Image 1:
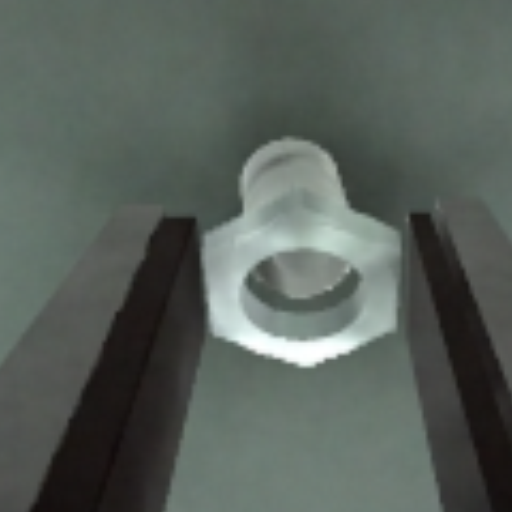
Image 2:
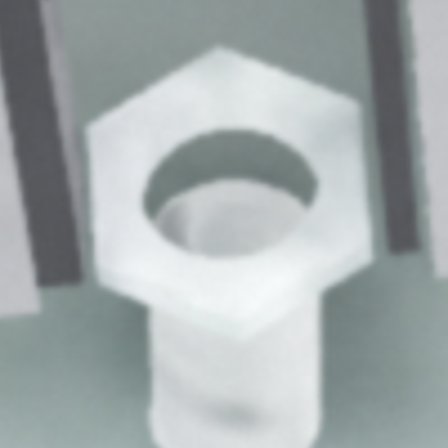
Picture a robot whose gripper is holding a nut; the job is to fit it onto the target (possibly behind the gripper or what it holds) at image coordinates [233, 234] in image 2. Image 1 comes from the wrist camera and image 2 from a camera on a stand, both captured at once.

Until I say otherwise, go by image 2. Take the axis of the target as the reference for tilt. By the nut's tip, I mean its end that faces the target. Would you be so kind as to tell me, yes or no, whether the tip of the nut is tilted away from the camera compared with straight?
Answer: Yes
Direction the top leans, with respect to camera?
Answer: Toward the camera.
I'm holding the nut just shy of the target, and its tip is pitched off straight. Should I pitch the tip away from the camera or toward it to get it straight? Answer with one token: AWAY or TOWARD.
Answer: TOWARD
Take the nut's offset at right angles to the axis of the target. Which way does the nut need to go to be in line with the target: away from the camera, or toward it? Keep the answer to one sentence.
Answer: It needs to go away from the camera.
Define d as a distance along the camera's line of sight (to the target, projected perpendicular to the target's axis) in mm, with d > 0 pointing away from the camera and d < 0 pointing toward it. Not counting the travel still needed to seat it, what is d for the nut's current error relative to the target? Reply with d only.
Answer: -0.6
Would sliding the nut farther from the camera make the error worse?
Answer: No
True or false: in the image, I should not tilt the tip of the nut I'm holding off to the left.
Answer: False
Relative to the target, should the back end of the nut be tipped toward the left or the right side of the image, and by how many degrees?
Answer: Toward the right side, 3 degrees
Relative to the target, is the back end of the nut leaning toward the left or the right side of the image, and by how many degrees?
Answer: Toward the left side, 3 degrees
